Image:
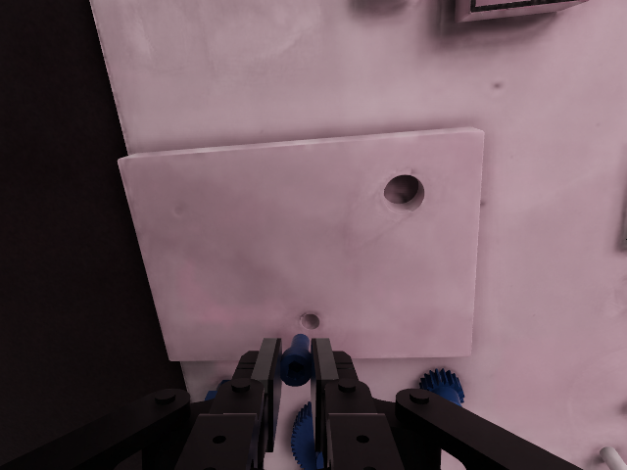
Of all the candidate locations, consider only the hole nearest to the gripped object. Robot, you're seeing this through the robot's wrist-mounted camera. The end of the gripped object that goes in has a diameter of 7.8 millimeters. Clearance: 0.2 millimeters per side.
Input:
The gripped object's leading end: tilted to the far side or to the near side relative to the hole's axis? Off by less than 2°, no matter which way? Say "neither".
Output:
far side
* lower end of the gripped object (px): x=300, y=342
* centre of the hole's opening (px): x=310, y=322
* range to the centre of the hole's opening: 19.1 cm
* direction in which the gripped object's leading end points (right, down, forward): [0.05, -0.12, 0.99]
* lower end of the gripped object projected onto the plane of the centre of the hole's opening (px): x=305, y=317
